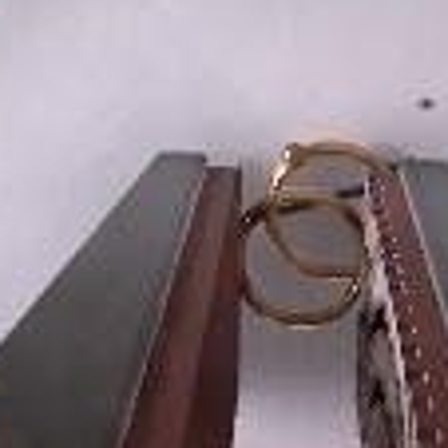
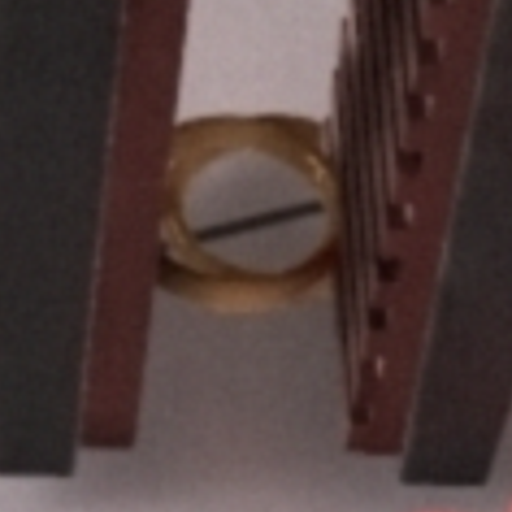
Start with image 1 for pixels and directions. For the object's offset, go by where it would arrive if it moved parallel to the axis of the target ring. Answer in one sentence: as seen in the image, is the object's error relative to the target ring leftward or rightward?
Its error is leftward.

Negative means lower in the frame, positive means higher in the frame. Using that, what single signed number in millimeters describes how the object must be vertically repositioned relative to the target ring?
+3.6 mm

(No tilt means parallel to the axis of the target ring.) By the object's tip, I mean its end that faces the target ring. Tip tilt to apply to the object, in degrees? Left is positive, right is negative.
-4°

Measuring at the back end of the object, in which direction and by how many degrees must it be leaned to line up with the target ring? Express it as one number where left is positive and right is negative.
+4°

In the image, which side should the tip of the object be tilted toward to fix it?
Right
